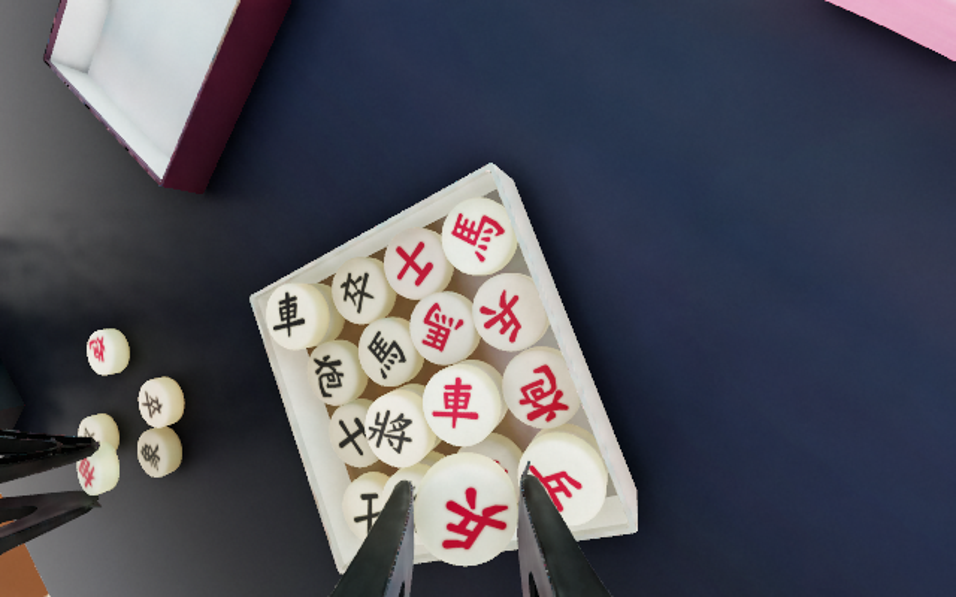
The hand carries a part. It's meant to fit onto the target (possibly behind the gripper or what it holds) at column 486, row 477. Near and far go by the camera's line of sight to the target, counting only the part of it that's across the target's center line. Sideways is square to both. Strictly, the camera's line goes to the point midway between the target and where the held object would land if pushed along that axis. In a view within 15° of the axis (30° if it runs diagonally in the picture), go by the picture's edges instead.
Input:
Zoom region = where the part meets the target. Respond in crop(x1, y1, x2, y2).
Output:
crop(320, 297, 620, 597)
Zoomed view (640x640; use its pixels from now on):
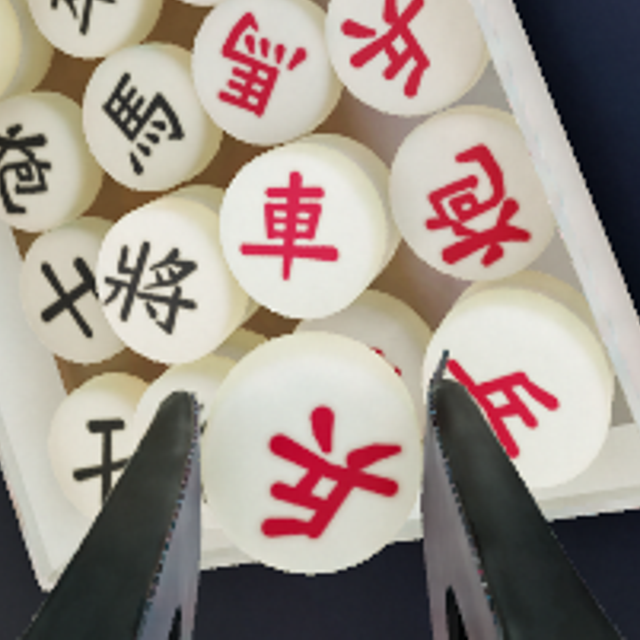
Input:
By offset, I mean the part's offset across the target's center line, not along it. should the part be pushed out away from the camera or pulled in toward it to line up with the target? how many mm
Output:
pushed out away from the camera, 11.1 mm
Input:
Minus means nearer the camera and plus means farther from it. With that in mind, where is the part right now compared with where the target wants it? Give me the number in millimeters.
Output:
-11.1 mm
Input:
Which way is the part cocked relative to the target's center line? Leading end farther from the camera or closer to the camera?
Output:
Farther
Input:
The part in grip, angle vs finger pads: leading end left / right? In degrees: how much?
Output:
0 deg
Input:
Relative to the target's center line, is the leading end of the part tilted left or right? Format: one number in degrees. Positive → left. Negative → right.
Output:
18
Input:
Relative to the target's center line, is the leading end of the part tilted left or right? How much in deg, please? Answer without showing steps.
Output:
Left, 18 deg
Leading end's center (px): [312, 428]
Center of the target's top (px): [354, 385]
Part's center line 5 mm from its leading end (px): [312, 451]
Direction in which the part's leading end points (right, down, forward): [-0.02, -0.04, 1.00]
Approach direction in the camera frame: [0.36, -0.05, 0.93]
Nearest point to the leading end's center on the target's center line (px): [277, 494]
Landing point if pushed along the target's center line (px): [384, 331]
